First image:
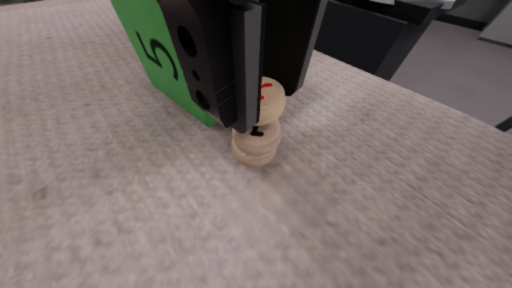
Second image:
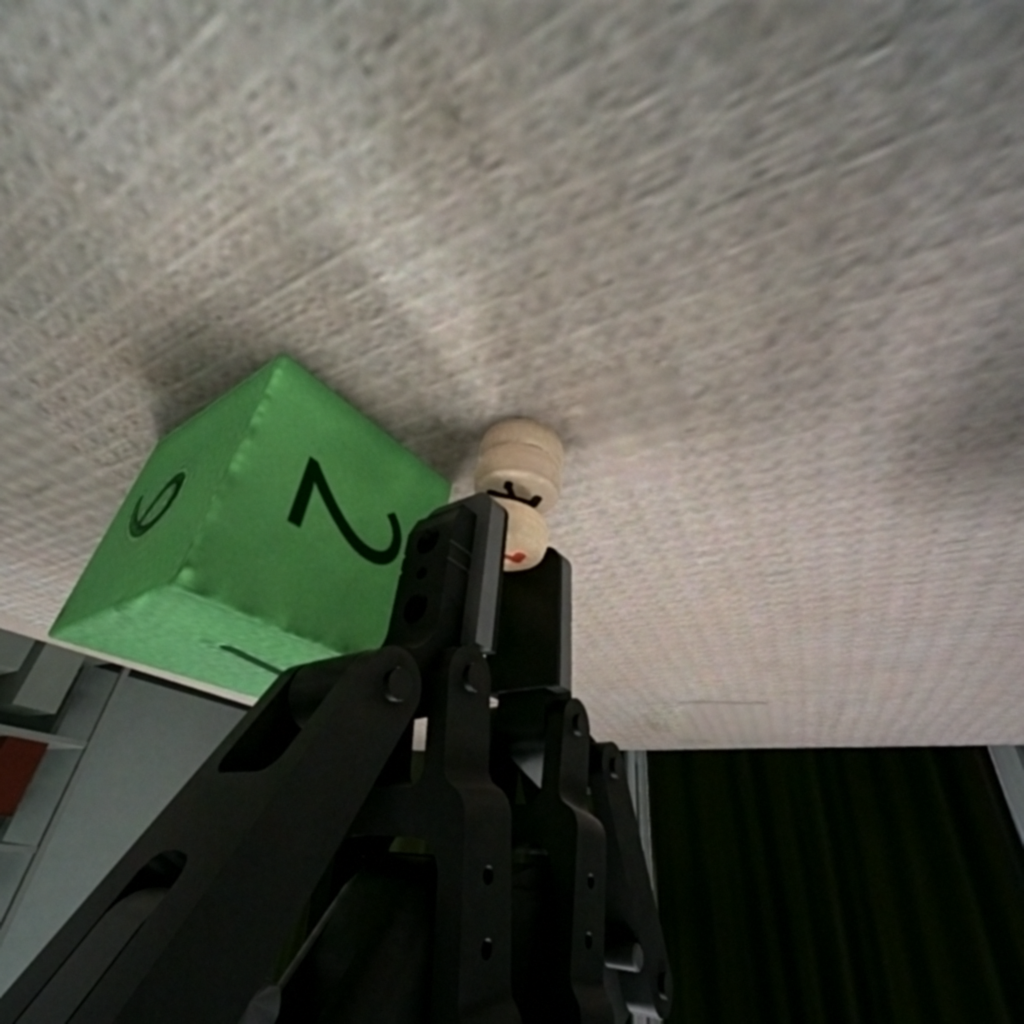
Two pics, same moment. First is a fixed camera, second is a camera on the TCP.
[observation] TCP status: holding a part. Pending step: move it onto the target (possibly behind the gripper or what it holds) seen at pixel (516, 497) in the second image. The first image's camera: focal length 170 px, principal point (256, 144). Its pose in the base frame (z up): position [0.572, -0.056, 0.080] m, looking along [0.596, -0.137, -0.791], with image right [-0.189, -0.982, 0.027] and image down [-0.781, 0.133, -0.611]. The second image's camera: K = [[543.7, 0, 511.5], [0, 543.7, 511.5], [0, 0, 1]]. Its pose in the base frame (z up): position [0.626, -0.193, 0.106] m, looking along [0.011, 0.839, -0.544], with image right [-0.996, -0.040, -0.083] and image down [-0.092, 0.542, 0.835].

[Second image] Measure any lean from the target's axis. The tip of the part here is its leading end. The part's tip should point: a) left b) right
a
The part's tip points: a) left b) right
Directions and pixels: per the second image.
b
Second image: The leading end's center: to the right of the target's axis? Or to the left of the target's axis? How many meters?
left, 0.0028 m
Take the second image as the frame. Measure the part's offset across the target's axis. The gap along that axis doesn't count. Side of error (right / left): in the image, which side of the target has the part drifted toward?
Left
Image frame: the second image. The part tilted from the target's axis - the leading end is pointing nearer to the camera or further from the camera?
nearer
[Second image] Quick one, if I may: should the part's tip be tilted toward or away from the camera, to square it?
Away
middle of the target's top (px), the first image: (257, 125)
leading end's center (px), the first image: (256, 109)
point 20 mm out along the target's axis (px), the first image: (258, 89)
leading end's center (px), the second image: (503, 519)
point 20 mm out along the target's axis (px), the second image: (509, 561)
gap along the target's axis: 0.0075 m
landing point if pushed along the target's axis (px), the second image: (506, 496)
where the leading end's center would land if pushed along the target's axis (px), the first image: (256, 121)
